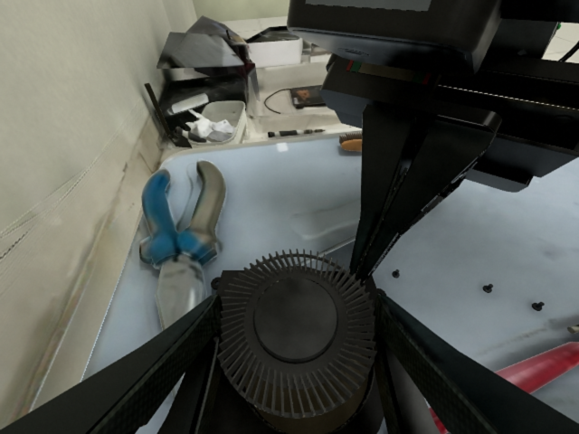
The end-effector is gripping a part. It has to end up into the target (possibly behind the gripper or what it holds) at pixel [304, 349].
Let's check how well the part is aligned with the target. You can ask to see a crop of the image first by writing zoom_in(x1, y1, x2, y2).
zoom_in(110, 114, 430, 434)
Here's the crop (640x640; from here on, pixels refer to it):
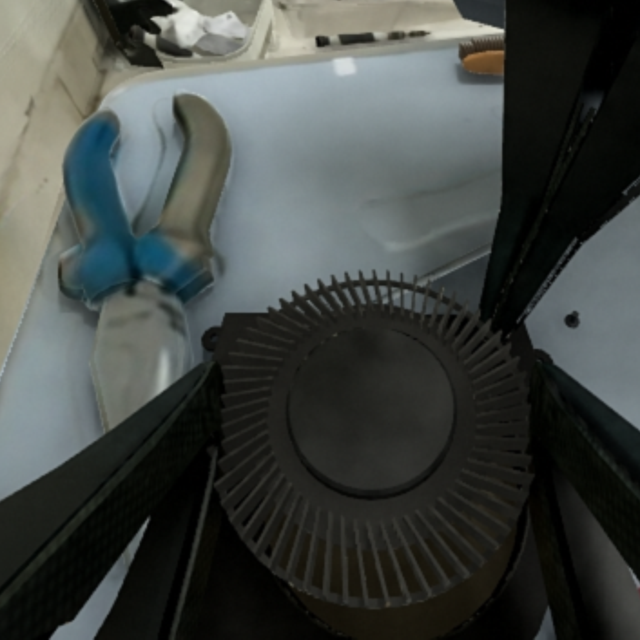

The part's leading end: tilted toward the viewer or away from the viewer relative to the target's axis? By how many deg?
Toward, 1.7°

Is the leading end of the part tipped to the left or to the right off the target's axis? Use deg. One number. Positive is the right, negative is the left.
-1.0

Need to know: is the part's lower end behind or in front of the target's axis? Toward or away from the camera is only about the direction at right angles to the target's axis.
Behind

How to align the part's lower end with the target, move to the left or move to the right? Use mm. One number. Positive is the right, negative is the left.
2.5

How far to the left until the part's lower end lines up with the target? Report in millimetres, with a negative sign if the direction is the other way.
-2.5

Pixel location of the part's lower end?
(371, 411)

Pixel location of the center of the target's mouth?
(388, 470)

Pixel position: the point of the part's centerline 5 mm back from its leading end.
(370, 400)

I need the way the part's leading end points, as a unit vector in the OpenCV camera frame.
[0.04, 0.69, 0.73]

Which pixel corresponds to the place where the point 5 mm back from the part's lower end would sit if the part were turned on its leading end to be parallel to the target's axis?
(370, 401)

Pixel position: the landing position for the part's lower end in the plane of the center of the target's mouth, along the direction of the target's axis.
(376, 457)

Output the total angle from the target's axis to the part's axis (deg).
2.0°
